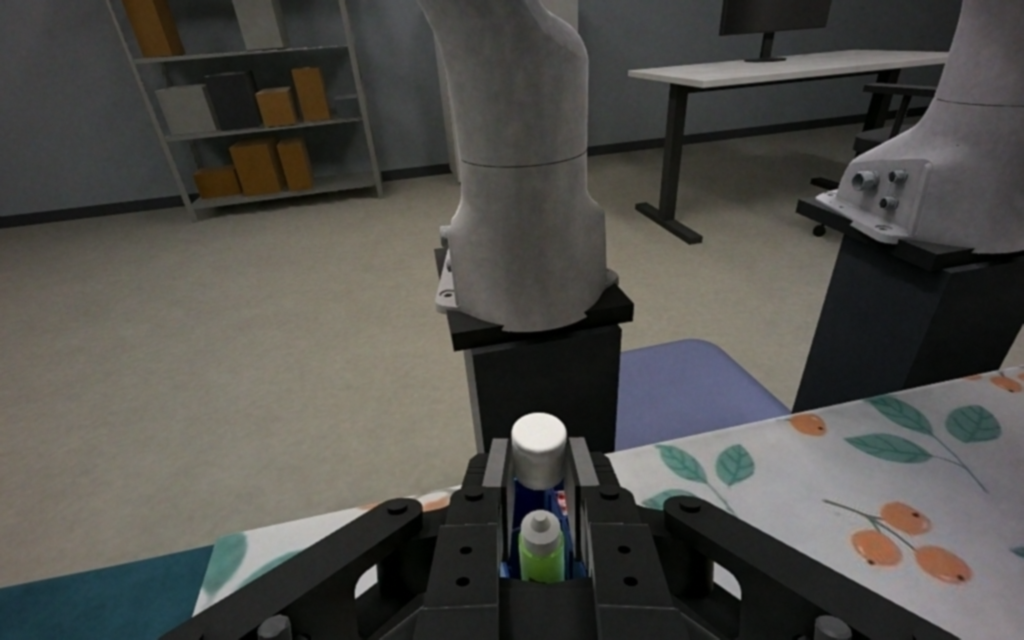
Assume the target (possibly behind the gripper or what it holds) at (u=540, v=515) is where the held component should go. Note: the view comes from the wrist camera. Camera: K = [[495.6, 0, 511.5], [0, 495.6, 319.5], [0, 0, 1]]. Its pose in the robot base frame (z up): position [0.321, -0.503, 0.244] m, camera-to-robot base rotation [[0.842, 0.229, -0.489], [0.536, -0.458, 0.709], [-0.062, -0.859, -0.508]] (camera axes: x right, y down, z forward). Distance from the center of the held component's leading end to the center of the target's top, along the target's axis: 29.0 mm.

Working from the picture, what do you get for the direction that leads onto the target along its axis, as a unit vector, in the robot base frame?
[0.00, 0.00, -1.00]
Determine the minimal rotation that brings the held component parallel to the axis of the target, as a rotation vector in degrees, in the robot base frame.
[0, -2, 0]
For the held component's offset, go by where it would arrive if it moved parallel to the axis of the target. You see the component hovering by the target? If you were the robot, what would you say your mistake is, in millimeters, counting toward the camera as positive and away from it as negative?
+3.7 mm
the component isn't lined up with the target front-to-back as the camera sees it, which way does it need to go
back, away from the camera
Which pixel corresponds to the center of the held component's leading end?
(539, 469)
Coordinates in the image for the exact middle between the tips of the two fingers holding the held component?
(539, 474)
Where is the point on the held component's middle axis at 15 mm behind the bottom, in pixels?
(538, 437)
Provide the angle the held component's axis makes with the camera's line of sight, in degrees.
41.6°
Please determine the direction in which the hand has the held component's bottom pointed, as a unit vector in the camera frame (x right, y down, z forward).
[0.04, 0.85, 0.52]
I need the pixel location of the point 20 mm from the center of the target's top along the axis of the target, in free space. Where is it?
(538, 479)
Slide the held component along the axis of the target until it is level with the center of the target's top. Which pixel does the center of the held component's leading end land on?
(541, 524)
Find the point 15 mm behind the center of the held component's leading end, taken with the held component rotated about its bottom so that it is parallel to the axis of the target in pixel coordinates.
(537, 437)
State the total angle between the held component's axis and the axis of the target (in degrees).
1.8°
